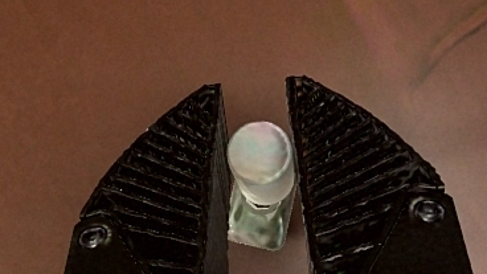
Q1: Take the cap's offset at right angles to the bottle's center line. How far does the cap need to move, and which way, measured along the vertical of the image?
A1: 4.9 mm toward the bottom

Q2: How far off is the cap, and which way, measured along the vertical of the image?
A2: 4.9 mm toward the top

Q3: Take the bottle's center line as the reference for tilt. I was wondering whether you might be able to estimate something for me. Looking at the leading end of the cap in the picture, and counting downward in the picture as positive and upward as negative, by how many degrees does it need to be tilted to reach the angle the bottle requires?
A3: -10°

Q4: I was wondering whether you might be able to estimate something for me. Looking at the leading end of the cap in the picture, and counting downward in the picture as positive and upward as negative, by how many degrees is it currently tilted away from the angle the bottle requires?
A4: +10°

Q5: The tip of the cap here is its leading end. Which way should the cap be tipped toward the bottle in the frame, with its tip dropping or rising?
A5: rising

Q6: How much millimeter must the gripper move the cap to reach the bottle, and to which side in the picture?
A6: 1.5 mm to the left

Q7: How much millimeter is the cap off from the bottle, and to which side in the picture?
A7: 1.5 mm to the right

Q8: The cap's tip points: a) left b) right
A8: b
